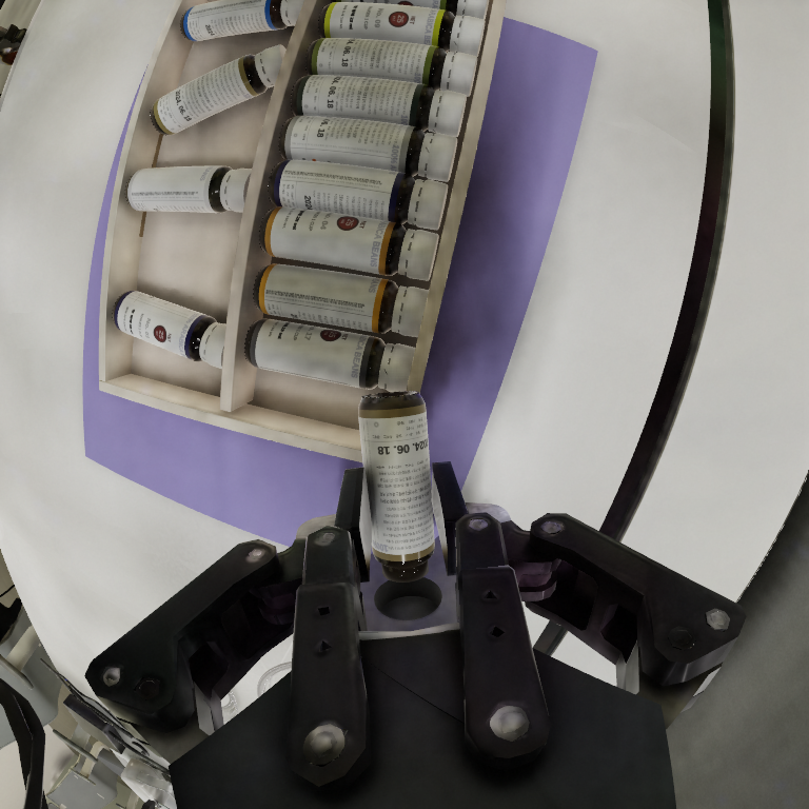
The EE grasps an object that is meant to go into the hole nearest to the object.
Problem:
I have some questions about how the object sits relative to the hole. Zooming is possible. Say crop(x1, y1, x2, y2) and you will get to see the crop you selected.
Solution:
crop(220, 290, 600, 670)
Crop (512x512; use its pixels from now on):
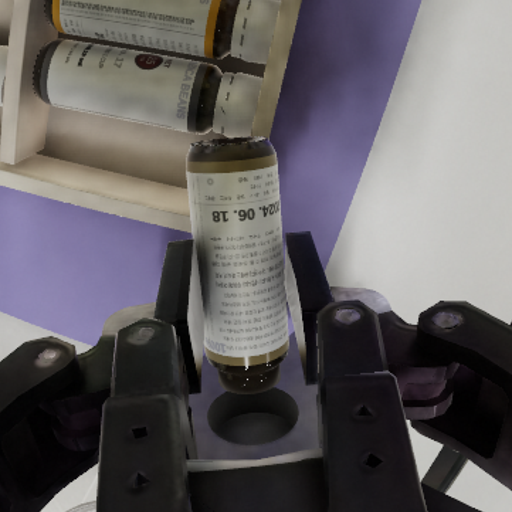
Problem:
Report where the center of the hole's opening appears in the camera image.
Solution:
[252, 413]
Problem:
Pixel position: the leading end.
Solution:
[249, 378]
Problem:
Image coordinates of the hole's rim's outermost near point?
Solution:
[255, 445]
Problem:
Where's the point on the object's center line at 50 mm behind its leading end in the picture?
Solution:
[235, 214]
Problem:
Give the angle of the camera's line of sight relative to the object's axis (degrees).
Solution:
60°
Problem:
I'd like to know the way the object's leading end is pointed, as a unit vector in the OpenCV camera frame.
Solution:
[0.08, 0.99, 0.11]
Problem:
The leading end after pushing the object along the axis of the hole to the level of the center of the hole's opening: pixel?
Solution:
[252, 409]
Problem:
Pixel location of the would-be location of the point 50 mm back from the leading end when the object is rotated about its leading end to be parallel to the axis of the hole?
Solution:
[236, 224]
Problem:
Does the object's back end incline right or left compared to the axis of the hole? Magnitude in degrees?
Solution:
0°
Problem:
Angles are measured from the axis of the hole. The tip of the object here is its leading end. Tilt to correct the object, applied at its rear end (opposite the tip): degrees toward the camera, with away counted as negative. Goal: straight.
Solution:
10°
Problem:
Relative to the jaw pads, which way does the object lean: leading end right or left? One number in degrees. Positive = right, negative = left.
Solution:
-1
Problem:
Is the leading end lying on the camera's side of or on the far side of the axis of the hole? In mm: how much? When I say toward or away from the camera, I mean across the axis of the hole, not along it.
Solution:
Far side, 2 mm
